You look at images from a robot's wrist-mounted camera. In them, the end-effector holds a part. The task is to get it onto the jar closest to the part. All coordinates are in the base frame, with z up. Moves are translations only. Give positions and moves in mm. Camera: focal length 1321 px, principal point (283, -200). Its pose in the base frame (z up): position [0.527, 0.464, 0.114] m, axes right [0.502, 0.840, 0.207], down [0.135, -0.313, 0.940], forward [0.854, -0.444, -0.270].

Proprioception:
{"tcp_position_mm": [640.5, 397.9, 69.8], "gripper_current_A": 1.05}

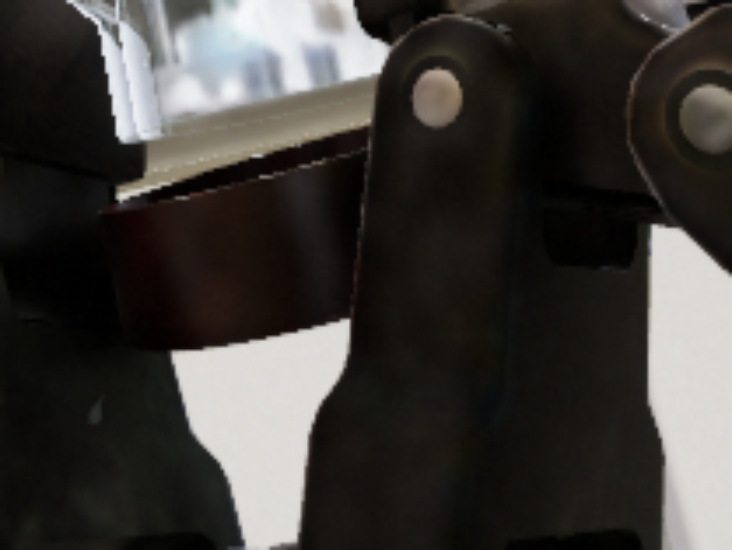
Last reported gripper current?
1.05 A
